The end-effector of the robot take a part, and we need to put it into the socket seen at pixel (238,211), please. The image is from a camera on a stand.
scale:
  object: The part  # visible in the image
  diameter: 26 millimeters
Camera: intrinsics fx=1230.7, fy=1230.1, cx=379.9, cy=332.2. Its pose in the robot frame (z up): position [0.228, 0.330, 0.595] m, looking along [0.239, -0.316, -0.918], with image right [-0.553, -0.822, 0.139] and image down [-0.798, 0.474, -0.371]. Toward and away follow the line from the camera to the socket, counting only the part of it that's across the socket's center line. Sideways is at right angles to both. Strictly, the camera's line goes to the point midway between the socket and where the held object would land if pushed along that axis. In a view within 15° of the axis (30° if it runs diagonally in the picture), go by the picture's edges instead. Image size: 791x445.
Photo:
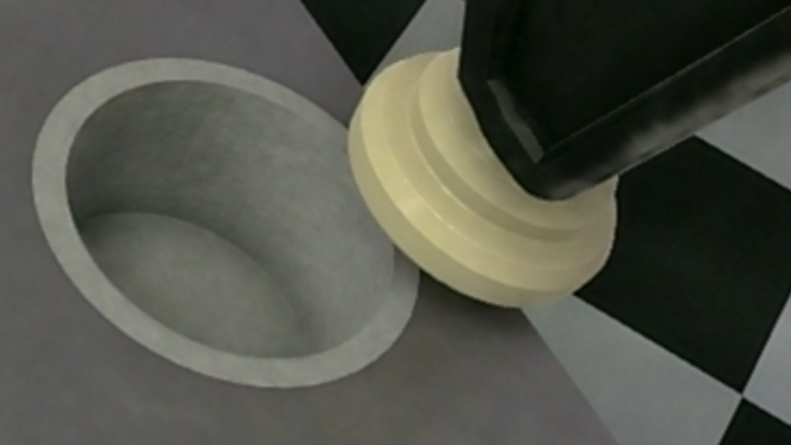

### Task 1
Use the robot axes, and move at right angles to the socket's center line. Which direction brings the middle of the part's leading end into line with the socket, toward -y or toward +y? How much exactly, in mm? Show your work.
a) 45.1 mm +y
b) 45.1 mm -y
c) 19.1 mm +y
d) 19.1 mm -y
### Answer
Move to the right ≈ -15.7 mm, along [-0.89, -0.43, -0.16]
Move away from the viewer ≈ -15.1 mm, along [0.46, -0.82, -0.34]
y: -15.7 × -0.43 + -15.1 × -0.82 = 19.1 mm
Final answer: c
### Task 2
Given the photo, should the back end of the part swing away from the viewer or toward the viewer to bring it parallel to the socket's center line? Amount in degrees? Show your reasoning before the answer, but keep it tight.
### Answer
Leading end at x=473, y=190
10 mm back along its center line: x=534, y=117
If it were straight, that would be at x=531, y=117
The difference has a component of 1.6 px away from the viewer
At about 6.93 px/mm, that's 1.6 / 6.93 = 0.2 mm
Its back end leans asin(0.2 / 10) = 1° that way, so its leading end points toward the viewer
Final answer: 1° toward
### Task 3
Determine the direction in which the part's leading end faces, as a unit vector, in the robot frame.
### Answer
[0.00, 0.41, -0.91]
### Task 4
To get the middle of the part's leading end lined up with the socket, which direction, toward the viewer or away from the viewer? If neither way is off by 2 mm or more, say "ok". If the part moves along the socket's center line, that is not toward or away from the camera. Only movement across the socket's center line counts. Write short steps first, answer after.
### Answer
Leading end at x=473, y=190, socket at x=238, y=211
Gap along the axis ≈ 3.9 mm
Pushed straight in, it lands at x=452, y=216
Its miss has a component of 117.7 px away from the viewer
Scale that way ≈ 7.78 px/mm
Offset = 117.7 / 7.78 = 15.1 mm
Final answer: Toward
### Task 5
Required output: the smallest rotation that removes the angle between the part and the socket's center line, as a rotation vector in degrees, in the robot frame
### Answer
[-2, 1, 0]
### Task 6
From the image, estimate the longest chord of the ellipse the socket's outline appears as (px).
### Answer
351
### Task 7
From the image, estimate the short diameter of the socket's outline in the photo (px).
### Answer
250
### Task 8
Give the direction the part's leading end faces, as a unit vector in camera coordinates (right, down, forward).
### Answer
[-0.46, 0.53, 0.71]
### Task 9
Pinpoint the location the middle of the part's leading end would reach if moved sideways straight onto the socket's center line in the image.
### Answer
x=255, y=181
